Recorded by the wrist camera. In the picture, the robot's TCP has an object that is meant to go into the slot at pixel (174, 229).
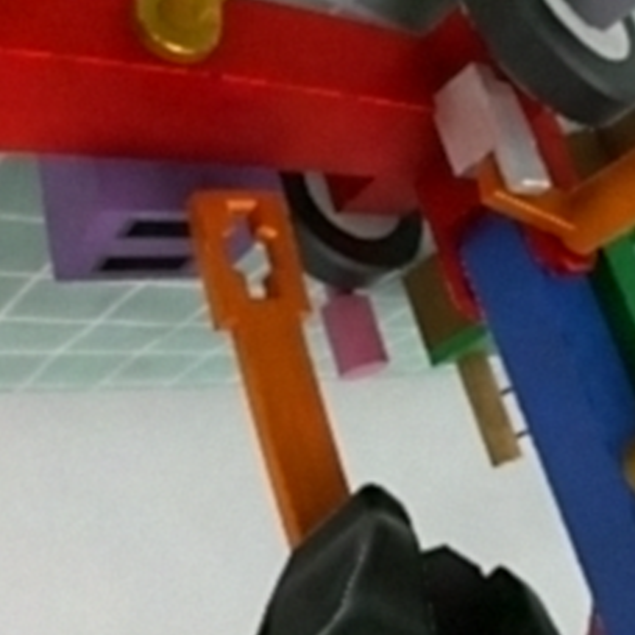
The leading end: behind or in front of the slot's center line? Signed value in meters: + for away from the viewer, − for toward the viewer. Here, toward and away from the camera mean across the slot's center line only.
-0.014
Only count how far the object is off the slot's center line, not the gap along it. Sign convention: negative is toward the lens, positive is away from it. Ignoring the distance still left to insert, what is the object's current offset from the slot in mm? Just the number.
-14
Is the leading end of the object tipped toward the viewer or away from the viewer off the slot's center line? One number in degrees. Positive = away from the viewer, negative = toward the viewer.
0.5
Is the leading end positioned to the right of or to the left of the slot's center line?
Right
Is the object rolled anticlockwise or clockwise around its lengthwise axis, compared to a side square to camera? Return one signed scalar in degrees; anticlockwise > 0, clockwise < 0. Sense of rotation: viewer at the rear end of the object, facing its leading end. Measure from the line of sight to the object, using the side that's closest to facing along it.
-29.7
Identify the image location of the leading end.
(234, 197)
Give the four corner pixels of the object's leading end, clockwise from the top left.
(194, 189), (281, 191), (270, 204), (184, 204)
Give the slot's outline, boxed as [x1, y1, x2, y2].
[122, 220, 224, 237]
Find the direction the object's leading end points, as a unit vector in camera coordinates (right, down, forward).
[-0.31, -0.90, 0.31]
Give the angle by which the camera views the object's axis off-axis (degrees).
63.5 deg
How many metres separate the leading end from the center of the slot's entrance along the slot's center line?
0.003 m
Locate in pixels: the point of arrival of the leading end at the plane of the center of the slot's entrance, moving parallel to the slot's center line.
(230, 184)
